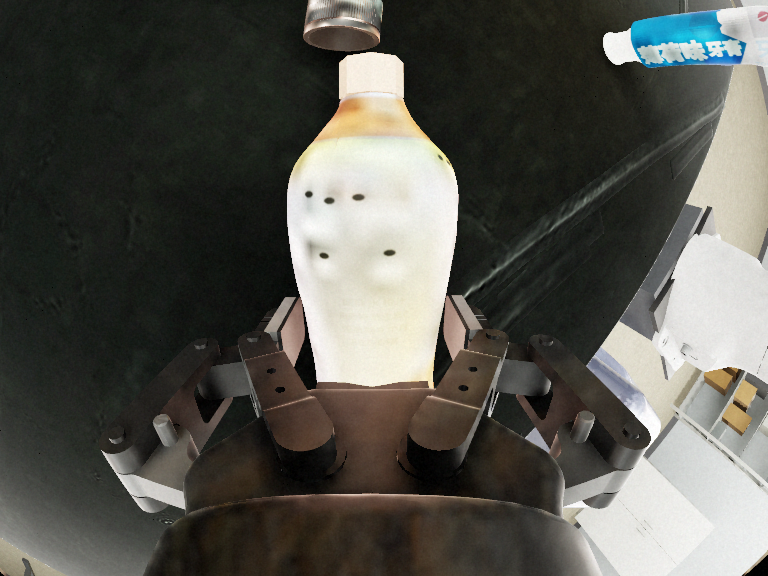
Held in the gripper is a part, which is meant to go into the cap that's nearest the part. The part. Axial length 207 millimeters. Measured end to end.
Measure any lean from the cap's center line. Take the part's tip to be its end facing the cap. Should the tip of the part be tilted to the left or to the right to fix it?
The tip should be tilted to the right.
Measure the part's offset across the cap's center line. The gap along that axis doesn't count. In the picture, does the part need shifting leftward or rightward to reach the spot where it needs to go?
It needs shifting leftward.
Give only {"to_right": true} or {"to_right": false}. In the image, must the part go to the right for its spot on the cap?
{"to_right": false}
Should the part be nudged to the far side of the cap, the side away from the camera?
Yes
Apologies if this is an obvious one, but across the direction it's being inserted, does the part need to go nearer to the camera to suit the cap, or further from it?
further
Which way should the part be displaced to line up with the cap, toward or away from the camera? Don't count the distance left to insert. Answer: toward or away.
away
